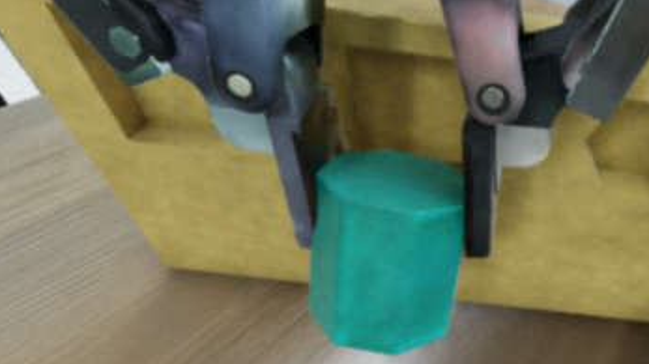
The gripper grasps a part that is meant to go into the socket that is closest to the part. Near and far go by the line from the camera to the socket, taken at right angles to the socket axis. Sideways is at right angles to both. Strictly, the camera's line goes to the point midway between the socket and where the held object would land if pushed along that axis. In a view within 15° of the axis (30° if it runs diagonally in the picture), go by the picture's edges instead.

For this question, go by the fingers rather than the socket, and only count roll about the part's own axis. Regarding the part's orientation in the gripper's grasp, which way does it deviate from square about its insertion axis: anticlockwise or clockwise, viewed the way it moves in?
Clockwise
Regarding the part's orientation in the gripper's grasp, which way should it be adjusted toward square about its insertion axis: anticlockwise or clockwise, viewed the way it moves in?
Anticlockwise
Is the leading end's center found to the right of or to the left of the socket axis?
right
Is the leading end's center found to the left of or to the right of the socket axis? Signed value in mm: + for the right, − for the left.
12
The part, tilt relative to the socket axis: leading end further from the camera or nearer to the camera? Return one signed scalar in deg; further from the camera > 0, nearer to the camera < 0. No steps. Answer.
19.1
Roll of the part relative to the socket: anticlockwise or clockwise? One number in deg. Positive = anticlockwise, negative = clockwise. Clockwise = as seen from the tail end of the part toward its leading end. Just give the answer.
-5.3
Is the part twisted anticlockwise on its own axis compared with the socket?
no
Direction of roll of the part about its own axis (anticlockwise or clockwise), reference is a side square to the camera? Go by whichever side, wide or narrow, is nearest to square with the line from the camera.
anticlockwise
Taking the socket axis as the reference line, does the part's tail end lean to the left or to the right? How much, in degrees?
left, 7.0°
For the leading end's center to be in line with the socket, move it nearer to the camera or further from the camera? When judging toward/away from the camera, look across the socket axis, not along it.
nearer
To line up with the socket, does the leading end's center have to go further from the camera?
no
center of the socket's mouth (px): (406, 120)
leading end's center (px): (410, 218)
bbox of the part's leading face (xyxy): [374, 148, 449, 279]
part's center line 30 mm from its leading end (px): (378, 267)
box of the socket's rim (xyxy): [326, 41, 473, 183]
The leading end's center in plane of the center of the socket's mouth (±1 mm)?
no
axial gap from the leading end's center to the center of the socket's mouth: 20 mm
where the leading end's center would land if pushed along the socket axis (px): (424, 176)
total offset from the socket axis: 22 mm
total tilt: 20.3°
